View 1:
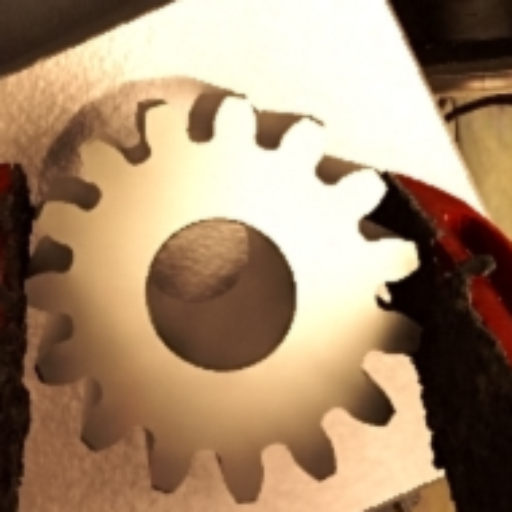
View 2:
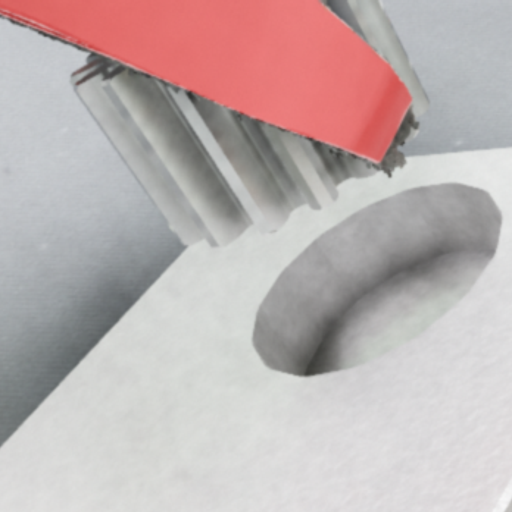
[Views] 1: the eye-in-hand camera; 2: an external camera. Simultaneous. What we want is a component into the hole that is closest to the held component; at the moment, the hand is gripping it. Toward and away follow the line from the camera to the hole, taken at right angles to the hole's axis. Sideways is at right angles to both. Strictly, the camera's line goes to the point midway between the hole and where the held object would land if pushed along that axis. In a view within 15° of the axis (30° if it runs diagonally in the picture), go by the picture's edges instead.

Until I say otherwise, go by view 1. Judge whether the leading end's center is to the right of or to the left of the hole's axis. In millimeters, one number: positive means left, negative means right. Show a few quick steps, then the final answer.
Leading end at [192, 245], hole at [169, 210]
Gap along the axis ≈ 21.9 mm
Pushed straight in, it lands at [171, 210]
Its miss has a component of 1.7 px right
Scale that way ≈ 6.0 px/mm
Offset = 1.7 / 6.0 = 0.3 mm
Answer: -0.3
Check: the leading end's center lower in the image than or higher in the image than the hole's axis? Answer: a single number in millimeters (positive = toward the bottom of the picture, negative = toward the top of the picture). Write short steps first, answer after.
Leading end at [192, 245], hole at [169, 210]
Gap along the axis ≈ 21.9 mm
Pushed straight in, it lands at [171, 210]
Its miss has a component of 0.1 px toward the bottom of the picture
Scale that way ≈ 5.99 px/mm
Offset = 0.1 / 5.99 = 0.0 mm
Answer: 0.0
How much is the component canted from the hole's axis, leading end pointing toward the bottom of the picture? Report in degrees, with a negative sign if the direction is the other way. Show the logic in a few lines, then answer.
Leading end at [192, 245]
20 mm back along its center line: [213, 281]
If it were straight, that would be at [221, 293]
The difference has a component of 11.6 px toward the top of the picture
At about 9.02 px/mm, that's 11.6 / 9.02 = 1.3 mm
Its rear end leans asin(1.3 / 20) = 4° that way, so its leading end points toward the bottom of the picture
Answer: 4
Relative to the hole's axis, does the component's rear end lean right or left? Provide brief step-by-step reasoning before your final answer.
Leading end at [192, 245]
20 mm back along its center line: [213, 281]
If it were straight, that would be at [221, 293]
The difference has a component of 8.2 px left
At about 9.01 px/mm, that's 8.2 / 9.01 = 0.9 mm
Its rear end leans asin(0.9 / 20) = 3° that way, so its leading end points right
Answer: Left
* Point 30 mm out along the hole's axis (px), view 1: [200, 262]
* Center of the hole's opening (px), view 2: [373, 272]
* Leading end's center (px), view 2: [301, 163]
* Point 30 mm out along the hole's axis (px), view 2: [270, 117]
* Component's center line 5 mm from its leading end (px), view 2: [284, 134]
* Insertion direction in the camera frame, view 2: [0.43, 0.69, 0.59]
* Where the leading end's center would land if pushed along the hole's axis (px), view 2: [374, 272]
